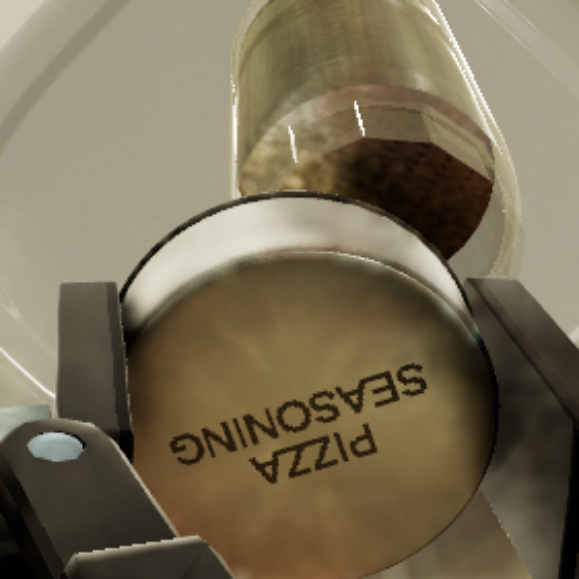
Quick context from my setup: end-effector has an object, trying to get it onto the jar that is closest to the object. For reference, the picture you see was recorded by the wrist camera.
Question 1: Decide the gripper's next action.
Swing the object's back end 5 degrees left, pivoting on its leading end. Shift the object 13.4 mm right. Then guide it straight on.
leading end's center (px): x=288, y=359
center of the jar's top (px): x=382, y=257
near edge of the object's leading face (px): x=263, y=190
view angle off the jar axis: 28 degrees
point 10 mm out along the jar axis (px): x=390, y=293
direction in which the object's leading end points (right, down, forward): [0.01, -0.31, 0.95]
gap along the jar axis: 22.5 mm
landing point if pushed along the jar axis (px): x=283, y=272
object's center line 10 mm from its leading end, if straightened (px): x=291, y=406
